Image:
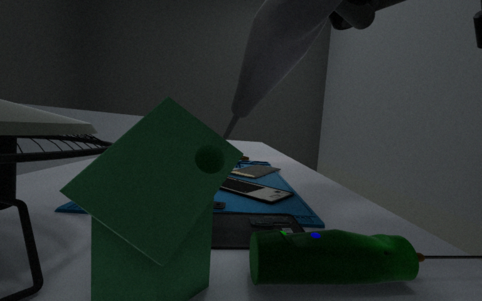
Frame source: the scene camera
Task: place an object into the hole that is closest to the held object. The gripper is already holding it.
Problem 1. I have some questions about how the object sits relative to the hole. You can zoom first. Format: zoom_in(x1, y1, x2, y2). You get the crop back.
zoom_in(170, 60, 330, 220)
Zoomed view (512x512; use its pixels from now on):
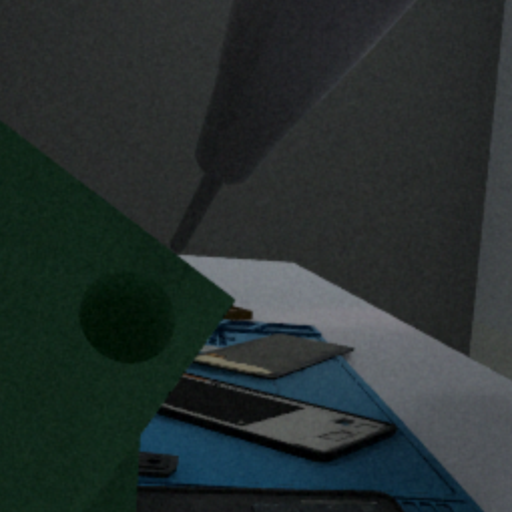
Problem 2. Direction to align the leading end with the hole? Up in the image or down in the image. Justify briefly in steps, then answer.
Leading end at [177, 245], hole at [128, 316]
Gap along the axis ≈ 12.1 mm
Pushed straight in, it lands at [151, 284]
Its miss has a component of 34.8 px up in the image
Scale that way ≈ 6.97 px/mm
Offset = 34.8 / 6.97 = 5.0 mm
Answer: down
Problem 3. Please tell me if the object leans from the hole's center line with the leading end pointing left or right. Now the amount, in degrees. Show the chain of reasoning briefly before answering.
Leading end at [177, 245]
30 mm back along its center line: [270, 75]
If it were straight, that would be at [275, 93]
The difference has a component of 4.9 px left
At about 10.9 px/mm, that's 4.9 / 10.9 = 0.4 mm
Its rear end leans asin(0.4 / 30) = 1° that way, so its leading end points right
Answer: 1 degree right
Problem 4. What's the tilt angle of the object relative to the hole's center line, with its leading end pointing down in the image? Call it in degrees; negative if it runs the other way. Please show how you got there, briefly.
Leading end at [177, 245]
30 mm back along its center line: [270, 75]
If it were straight, that would be at [275, 93]
The difference has a component of 17.9 px up in the image
At about 9.21 px/mm, that's 17.9 / 9.21 = 1.9 mm
Its rear end leans asin(1.9 / 30) = 4° that way, so its leading end points down in the image
Answer: 4
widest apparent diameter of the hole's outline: 99 px
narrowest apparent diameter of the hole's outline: 89 px
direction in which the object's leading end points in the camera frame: [-0.32, 0.45, 0.83]
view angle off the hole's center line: 25 degrees
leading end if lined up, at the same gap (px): [152, 279]
